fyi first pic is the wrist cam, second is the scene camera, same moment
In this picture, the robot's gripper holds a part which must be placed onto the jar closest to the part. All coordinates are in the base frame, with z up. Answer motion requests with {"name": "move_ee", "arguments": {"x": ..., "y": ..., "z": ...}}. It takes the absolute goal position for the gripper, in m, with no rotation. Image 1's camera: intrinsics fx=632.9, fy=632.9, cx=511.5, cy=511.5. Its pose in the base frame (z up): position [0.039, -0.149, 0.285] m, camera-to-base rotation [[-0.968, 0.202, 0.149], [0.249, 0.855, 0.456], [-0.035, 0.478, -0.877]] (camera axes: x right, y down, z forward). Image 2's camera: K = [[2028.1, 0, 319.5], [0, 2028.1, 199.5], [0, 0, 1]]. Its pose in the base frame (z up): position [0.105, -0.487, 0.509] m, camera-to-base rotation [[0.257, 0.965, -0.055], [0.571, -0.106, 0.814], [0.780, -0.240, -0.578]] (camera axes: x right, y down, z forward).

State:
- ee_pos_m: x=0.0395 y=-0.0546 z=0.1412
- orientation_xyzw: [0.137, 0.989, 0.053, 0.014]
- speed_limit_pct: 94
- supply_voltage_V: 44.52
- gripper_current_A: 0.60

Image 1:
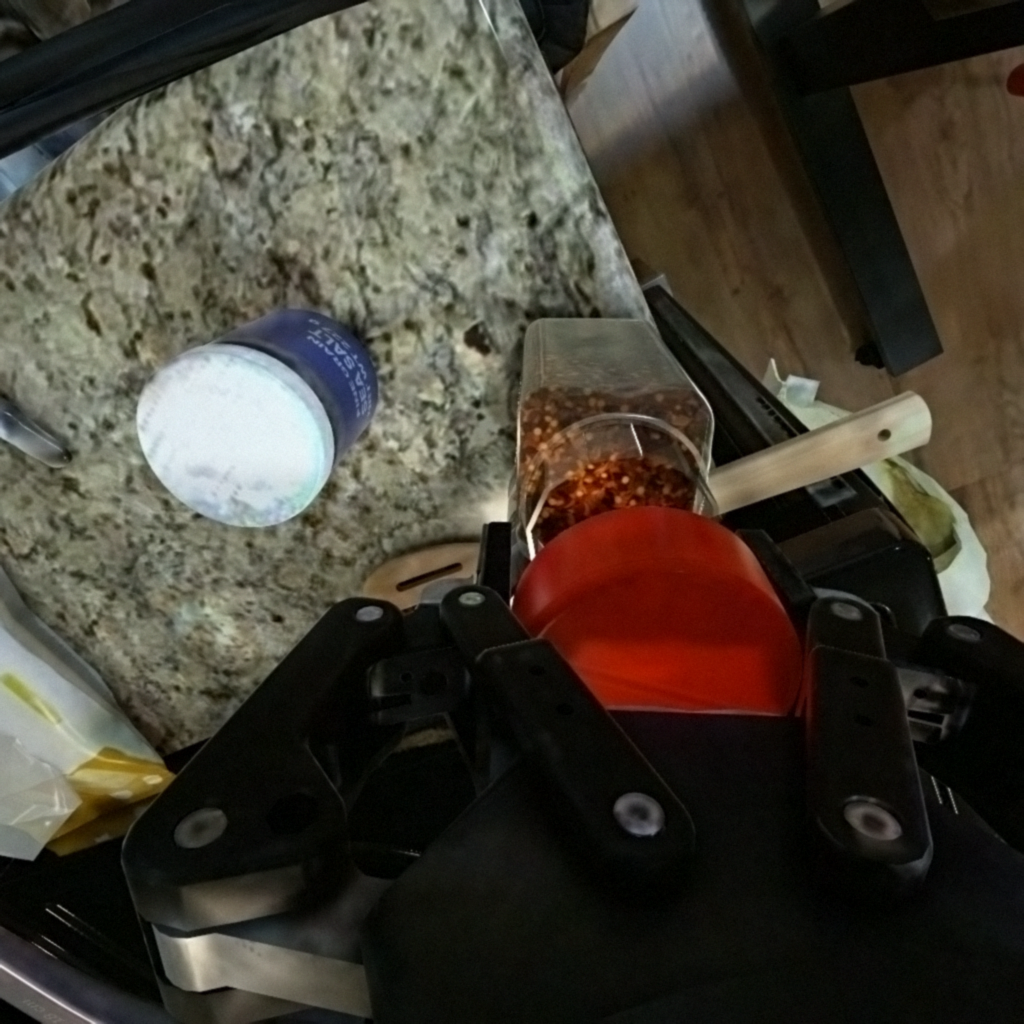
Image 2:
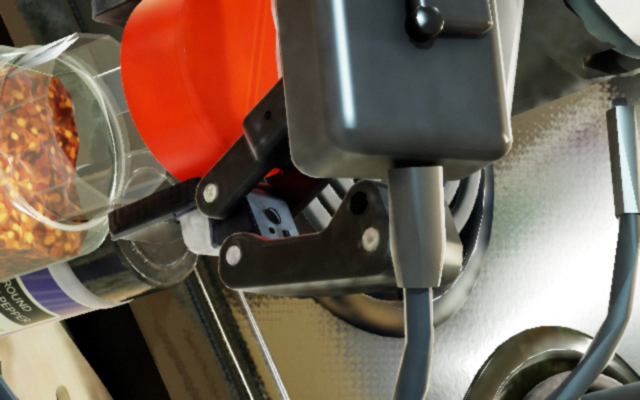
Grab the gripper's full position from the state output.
x=0.0395 y=-0.0546 z=0.1412
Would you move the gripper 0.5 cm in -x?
{"name": "move_ee", "arguments": {"x": 0.0345, "y": -0.0546, "z": 0.1412}}
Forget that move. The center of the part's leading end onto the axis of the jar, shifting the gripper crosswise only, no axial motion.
{"name": "move_ee", "arguments": {"x": 0.0389, "y": -0.0575, "z": 0.1412}}
